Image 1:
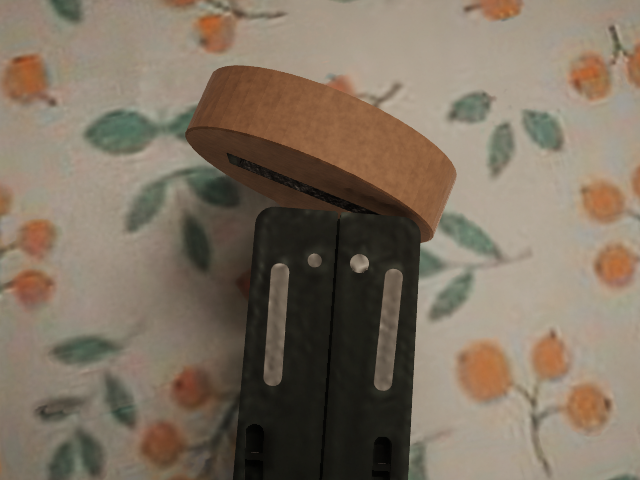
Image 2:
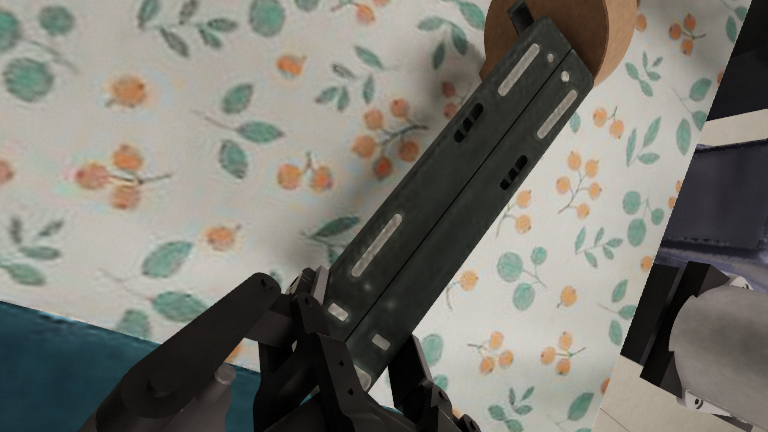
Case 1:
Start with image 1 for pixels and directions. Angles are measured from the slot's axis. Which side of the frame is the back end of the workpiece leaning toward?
Right

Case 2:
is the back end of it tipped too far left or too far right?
right

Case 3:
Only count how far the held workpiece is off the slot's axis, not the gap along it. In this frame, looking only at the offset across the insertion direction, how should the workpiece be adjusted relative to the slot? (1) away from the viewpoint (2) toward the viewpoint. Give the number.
1

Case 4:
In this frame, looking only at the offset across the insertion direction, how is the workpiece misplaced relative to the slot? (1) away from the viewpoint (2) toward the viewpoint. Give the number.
2

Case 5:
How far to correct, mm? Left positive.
14.8 mm

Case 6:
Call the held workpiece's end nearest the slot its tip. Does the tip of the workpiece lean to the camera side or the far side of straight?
It leans to the far side, by 3°.

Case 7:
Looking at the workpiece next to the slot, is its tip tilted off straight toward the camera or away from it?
Its tip is tilted off away from the camera.
